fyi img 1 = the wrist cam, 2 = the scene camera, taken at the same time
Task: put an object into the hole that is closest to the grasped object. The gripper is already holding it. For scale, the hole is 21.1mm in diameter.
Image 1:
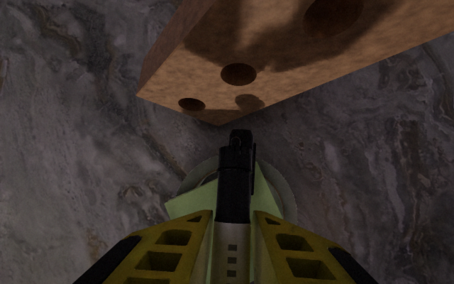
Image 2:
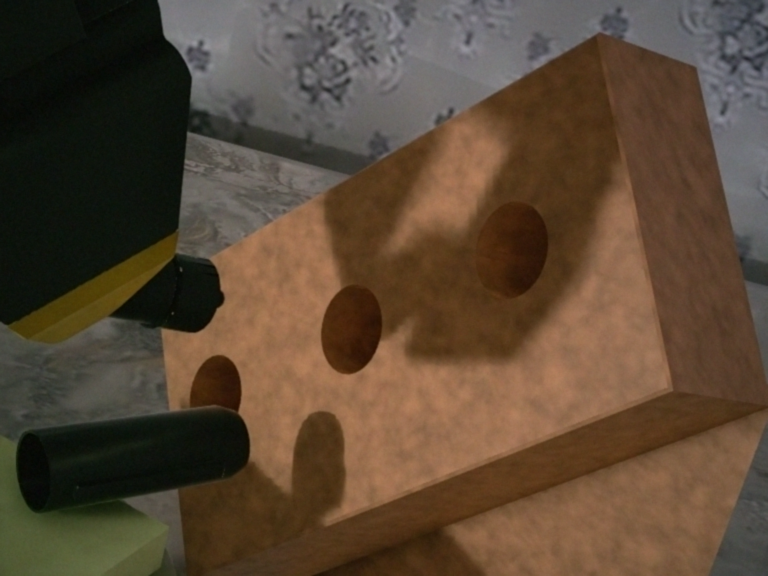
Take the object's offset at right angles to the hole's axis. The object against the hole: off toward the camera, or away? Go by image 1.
toward the camera
